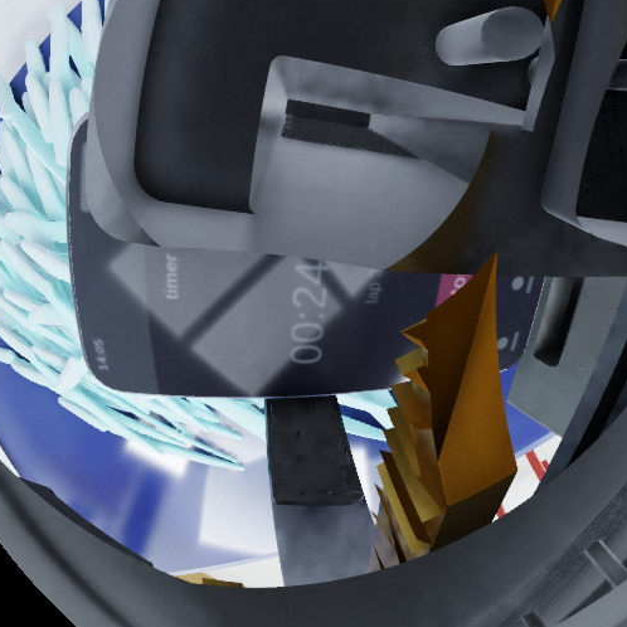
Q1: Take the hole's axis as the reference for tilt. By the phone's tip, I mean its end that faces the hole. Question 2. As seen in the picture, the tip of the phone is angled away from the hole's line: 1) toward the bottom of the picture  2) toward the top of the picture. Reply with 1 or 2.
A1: 1
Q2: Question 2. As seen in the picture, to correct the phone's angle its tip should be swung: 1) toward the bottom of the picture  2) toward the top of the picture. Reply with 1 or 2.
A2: 2
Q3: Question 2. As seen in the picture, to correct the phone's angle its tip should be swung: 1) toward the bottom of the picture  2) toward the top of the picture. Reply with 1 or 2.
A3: 2
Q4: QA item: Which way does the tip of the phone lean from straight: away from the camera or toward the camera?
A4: The tip leans 10° toward the camera.
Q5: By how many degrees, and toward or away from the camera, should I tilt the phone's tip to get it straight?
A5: 10 degrees, away from the camera.
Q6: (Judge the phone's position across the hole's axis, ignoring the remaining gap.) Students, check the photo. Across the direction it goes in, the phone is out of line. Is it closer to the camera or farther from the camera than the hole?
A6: Farther
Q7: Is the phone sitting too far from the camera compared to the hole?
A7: Yes
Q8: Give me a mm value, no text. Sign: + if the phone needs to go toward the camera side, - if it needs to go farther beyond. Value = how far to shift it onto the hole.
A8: 3.3
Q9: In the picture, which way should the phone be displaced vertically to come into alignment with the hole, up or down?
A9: Down
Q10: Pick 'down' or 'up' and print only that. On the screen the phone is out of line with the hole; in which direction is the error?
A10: up
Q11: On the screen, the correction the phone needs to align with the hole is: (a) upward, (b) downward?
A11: (b) downward
